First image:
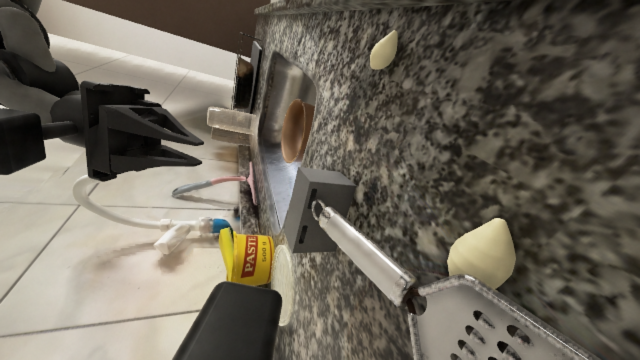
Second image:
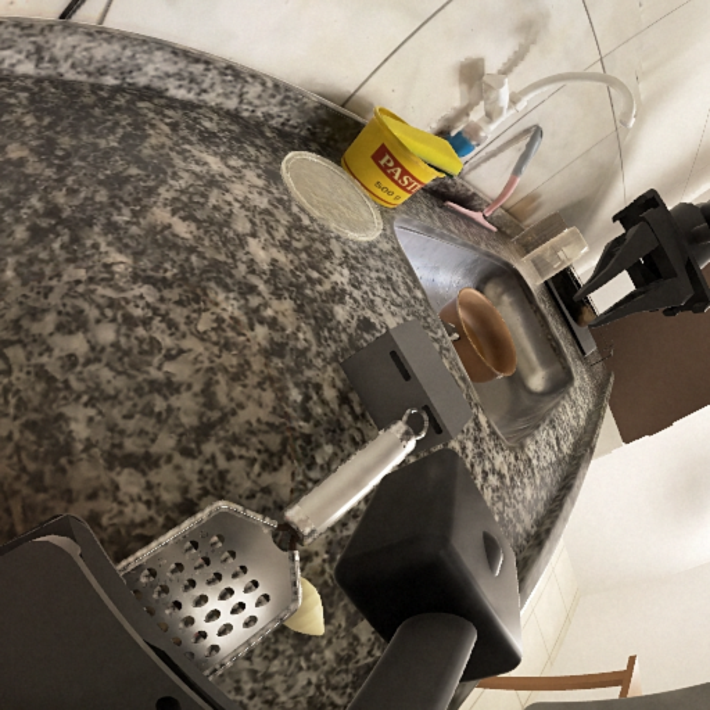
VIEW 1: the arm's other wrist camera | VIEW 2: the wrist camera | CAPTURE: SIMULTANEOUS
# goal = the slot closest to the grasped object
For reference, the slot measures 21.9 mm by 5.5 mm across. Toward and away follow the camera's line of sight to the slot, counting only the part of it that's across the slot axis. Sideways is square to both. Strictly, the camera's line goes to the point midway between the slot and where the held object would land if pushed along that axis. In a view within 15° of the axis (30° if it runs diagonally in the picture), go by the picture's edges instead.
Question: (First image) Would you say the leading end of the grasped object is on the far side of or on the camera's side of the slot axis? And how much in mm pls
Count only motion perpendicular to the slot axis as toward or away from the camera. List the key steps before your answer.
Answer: The first image: leading end at (312, 204), slot at (312, 198)
The second image: leading end at (425, 413), slot at (432, 419)
Let g be the gap along the axis, d the offset away from the first image's camera, and s the offset to the right in the first image
s ≈ -2.6 mm
In the first image it looks 4.3 mm out along the axis: 0.56 g + 0.83 d + 0.01 s = 4.3
In the second image it looks -5.7 mm across the axis (down is positive): -0.89 d + 0.45 s = -5.7
Solving: g = 0.2 mm, d = 5.1 mm
=> 5.1 mm to the far side
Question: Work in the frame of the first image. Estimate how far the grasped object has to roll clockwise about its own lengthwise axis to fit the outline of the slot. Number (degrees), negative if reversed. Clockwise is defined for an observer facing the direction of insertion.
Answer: -2
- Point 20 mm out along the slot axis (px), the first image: (319, 209)
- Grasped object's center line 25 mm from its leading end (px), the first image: (326, 216)
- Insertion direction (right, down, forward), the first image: [-0.36, -0.38, 0.85]
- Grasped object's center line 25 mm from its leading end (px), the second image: (403, 434)
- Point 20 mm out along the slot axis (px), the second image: (418, 433)
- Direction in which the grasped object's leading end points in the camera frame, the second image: [0.64, -0.37, 0.67]
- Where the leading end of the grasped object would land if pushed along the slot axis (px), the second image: (425, 413)
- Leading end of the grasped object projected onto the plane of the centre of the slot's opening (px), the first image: (312, 204)
